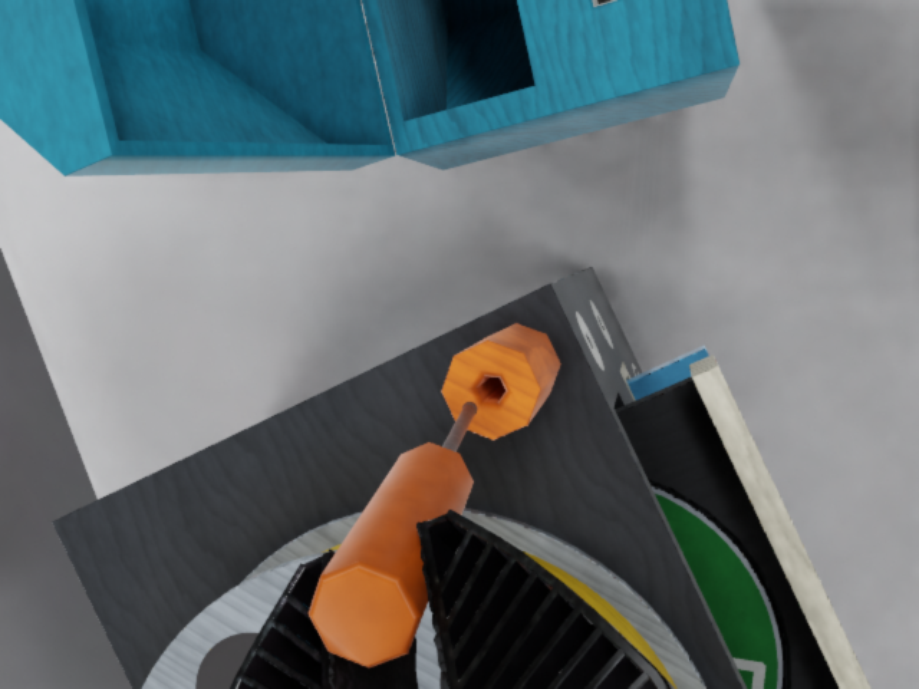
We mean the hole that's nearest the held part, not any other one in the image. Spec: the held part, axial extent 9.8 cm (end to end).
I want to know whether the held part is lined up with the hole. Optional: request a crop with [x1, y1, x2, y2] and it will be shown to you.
[380, 330, 530, 480]
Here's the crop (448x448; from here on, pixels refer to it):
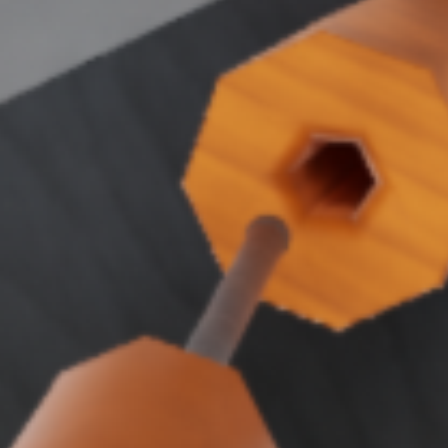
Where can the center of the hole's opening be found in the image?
[329, 180]
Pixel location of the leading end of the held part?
[271, 231]
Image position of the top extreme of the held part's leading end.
[270, 209]
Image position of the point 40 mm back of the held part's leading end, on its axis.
[181, 405]
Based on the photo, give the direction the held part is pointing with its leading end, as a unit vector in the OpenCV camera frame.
[0.15, -0.21, 0.97]
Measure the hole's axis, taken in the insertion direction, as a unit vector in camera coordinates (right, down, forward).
[0.21, -0.11, 0.97]
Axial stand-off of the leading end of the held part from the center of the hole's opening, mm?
Hard to tell when looking along the axis: about 0 to 9 mm. A look from the side would help.
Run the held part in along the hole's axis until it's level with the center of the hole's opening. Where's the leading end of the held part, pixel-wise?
[278, 224]
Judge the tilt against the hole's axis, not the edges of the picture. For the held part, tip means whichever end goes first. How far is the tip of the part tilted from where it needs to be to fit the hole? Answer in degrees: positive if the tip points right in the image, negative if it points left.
-3°
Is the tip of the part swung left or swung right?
It's swung left.
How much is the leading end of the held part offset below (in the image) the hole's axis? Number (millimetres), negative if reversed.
4
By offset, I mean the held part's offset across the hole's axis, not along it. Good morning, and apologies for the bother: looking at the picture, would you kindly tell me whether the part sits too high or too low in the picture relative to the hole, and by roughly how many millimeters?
Too low, by 4 mm
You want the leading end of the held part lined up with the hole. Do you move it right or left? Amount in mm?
Right, 4 mm
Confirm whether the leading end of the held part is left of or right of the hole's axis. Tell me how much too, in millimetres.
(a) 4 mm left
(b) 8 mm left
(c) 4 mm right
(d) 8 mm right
a
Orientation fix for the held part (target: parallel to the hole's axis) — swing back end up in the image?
Yes
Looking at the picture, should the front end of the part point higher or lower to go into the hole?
lower
